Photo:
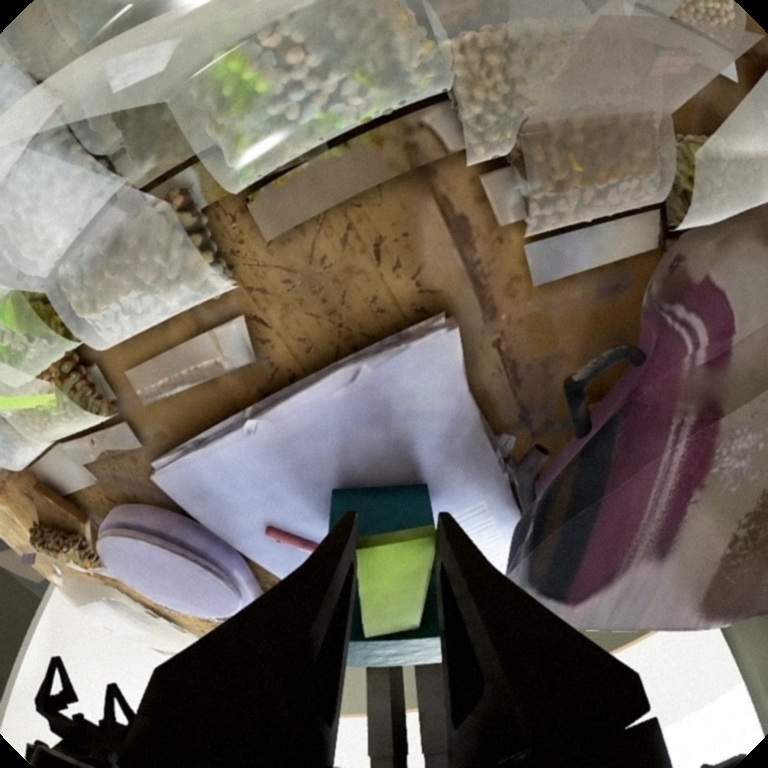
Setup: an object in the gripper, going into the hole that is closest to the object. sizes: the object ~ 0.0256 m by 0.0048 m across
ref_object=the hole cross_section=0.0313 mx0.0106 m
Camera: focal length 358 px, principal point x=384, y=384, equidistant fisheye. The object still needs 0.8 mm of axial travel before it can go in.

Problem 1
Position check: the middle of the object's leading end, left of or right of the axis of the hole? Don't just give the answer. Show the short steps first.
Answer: Leading end at x=391, y=628, hole at x=395, y=621
Gap along the axis ≈ 0.8 mm
Pushed straight in, it lands at x=391, y=629
Its miss has a component of 4.4 px left
Scale that way ≈ 2.14 px/mm
Offset = 4.4 / 2.14 = 2.1 mm
So: left
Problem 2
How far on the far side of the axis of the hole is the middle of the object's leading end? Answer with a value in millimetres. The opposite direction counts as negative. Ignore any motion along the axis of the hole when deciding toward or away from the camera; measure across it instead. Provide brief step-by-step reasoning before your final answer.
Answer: Leading end at x=391, y=628, hole at x=395, y=621
Gap along the axis ≈ 0.8 mm
Pushed straight in, it lands at x=391, y=629
Its miss has a component of 7.9 px closer to the camera
Scale that way ≈ 1.85 px/mm
Offset = 7.9 / 1.85 = 4.3 mm
So: -4.3
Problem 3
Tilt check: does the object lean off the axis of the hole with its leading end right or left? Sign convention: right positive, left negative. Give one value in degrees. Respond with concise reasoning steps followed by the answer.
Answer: Leading end at x=391, y=628
50 mm back along its center line: x=393, y=578
If it were straight, that would be at x=392, y=580
The difference has a component of 1.7 px right
At about 2.82 px/mm, that's 1.7 / 2.82 = 0.6 mm
Its tail end leans asin(0.6 / 50) = 1° that way, so its leading end points left
So: -1
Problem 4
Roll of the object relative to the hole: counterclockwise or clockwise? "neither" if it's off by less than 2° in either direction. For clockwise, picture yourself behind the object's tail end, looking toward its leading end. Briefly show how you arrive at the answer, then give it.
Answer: Across its leading end, its midline runs from x=364, y=633 to x=417, y=622
Matched to the hole, that would run from x=363, y=629 to x=418, y=626
So it's rolled about 10° counterclockwise
So: counterclockwise
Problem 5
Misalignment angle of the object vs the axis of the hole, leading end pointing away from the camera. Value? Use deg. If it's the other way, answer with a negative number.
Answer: -1
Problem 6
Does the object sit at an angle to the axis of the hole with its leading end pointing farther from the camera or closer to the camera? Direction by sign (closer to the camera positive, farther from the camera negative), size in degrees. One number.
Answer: 1
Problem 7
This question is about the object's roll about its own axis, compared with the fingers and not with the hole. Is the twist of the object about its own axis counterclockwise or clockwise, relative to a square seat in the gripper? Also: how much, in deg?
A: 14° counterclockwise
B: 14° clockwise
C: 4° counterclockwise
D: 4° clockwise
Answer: A
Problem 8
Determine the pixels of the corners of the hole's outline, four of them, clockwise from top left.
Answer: x=362, y=612, x=427, y=609, x=430, y=628, x=362, y=632
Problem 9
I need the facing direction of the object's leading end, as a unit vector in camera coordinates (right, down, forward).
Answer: [0.00, 0.87, 0.49]
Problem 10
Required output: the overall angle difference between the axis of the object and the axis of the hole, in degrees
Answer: 1°
